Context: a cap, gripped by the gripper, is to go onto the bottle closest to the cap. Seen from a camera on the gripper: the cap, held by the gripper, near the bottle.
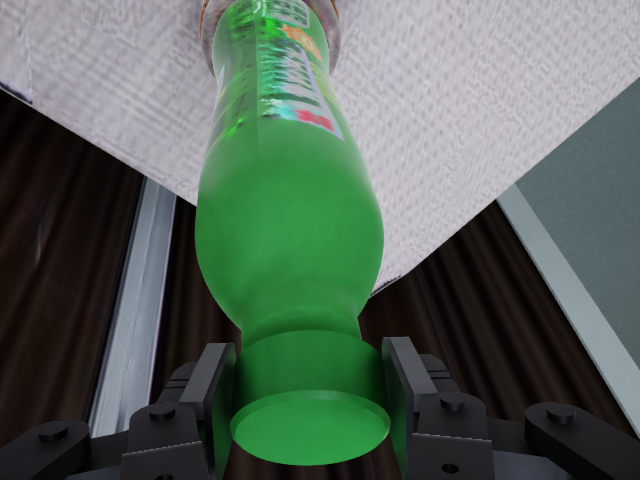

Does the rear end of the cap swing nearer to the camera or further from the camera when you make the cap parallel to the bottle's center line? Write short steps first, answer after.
If it were straight, the cap would be seen about 51° from end-on
It's seen about 60° from end-on
Its rear end leans 60 - 51 = 9° further from the camera, so its leading end points nearer to the camera
Answer: Nearer
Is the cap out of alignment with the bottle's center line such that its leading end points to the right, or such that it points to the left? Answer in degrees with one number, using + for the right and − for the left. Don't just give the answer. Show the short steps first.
Leading end at [309, 372]
10 mm back along its center line: [310, 407]
If it were straight, that would be at [312, 403]
The difference has a component of 3.2 px to the left
At about 3.94 px/mm, that's 3.2 / 3.94 = 0.8 mm
Its rear end leans asin(0.8 / 10) = 5° that way, so its leading end points to the right
Answer: 5
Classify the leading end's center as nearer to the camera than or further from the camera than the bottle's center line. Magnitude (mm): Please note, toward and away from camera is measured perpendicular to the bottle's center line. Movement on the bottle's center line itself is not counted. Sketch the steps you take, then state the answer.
Leading end at [309, 372], bottle at [302, 353]
Gap along the axis ≈ 8.2 mm
Pushed straight on, it lands at [306, 349]
Its miss has a component of 4.1 px nearer to the camera
Scale that way ≈ 2.39 px/mm
Offset = 4.1 / 2.39 = 1.7 mm
Answer: Nearer, 1.7 mm
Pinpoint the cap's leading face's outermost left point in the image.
[234, 376]
